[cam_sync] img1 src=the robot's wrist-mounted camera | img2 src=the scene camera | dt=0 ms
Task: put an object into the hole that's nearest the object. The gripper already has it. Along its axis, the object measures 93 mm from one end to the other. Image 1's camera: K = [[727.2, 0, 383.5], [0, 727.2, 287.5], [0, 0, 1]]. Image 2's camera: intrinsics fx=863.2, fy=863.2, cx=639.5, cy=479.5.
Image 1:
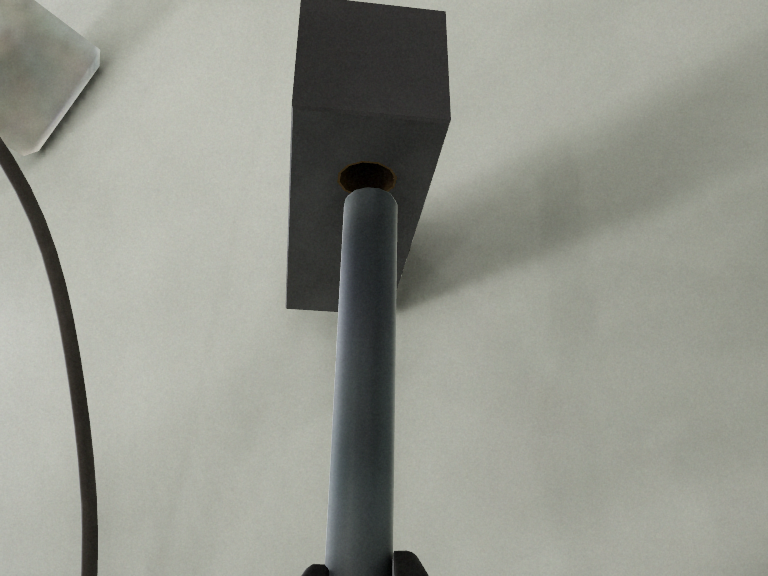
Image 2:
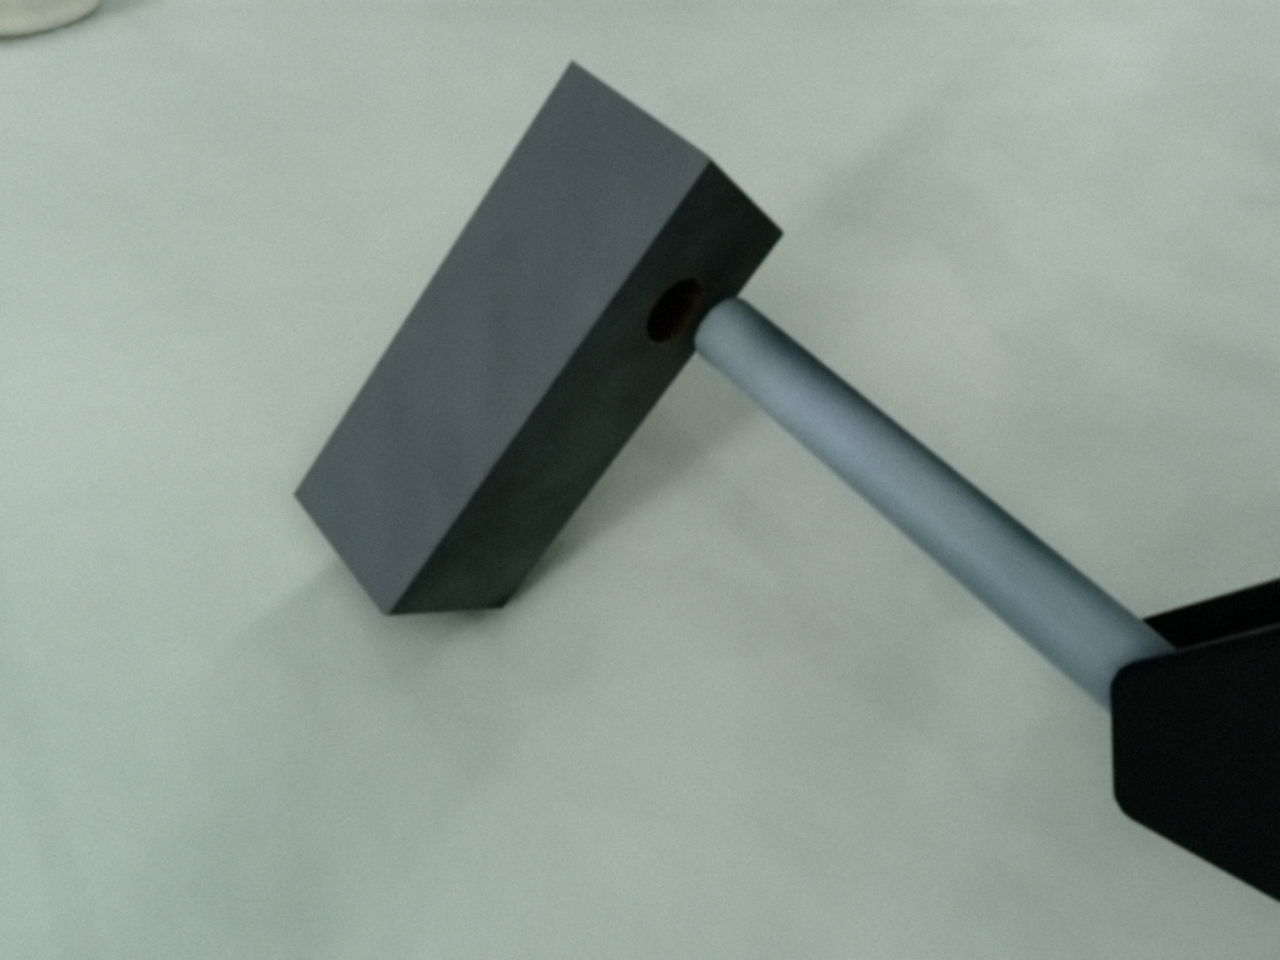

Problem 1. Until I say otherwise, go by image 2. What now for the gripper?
Move the object 2.4 mm toward the bottom of the picture. Then push it straight in.
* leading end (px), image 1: (370, 199)
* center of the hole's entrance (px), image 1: (367, 179)
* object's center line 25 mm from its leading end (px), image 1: (366, 322)
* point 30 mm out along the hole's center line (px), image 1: (364, 321)
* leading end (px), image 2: (717, 323)
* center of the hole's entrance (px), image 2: (675, 311)
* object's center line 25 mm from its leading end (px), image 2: (851, 436)
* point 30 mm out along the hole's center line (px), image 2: (833, 442)
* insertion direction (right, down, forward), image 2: [-0.65, -0.63, 0.42]
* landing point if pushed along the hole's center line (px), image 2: (686, 298)
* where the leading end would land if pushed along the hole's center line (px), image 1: (371, 172)
